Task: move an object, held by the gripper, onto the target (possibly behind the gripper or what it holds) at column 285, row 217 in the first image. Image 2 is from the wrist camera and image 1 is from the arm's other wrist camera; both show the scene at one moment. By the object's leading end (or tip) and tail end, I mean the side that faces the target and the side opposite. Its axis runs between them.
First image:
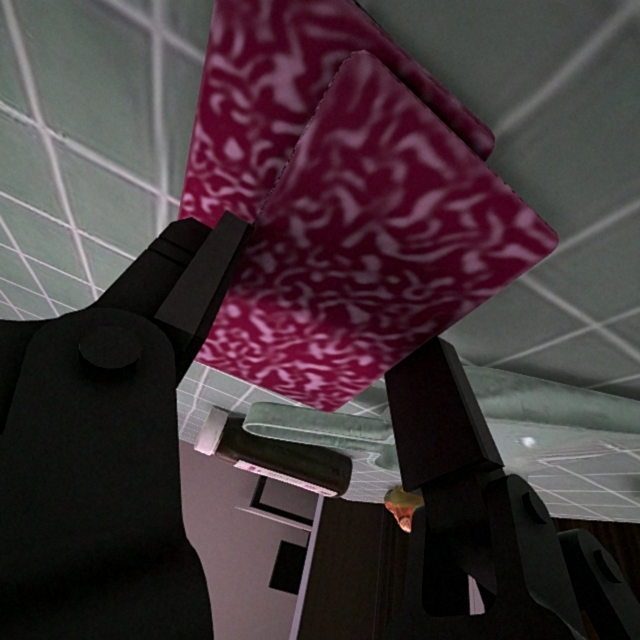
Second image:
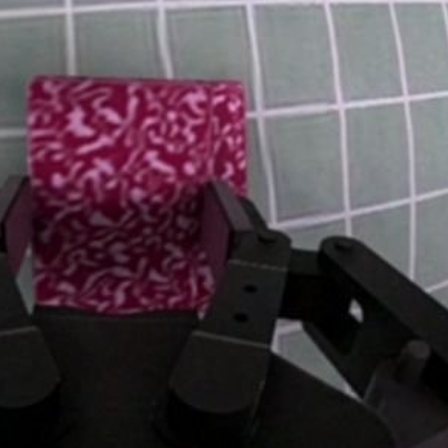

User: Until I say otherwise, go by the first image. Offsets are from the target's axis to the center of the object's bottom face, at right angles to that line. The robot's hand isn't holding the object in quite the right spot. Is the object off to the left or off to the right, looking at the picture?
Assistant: It's off to the right.
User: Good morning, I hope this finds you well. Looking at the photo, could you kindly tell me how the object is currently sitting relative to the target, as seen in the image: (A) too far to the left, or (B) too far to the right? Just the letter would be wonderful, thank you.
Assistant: B
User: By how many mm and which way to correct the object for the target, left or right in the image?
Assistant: 21.6 mm left
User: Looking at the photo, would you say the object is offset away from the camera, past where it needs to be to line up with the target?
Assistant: Yes
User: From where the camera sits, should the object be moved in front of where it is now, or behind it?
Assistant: in front
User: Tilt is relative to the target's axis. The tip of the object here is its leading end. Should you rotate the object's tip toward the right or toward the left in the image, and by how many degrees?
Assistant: Toward the right, 8°
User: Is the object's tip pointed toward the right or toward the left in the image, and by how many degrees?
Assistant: Toward the left, 8°
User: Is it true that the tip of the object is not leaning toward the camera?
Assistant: Yes
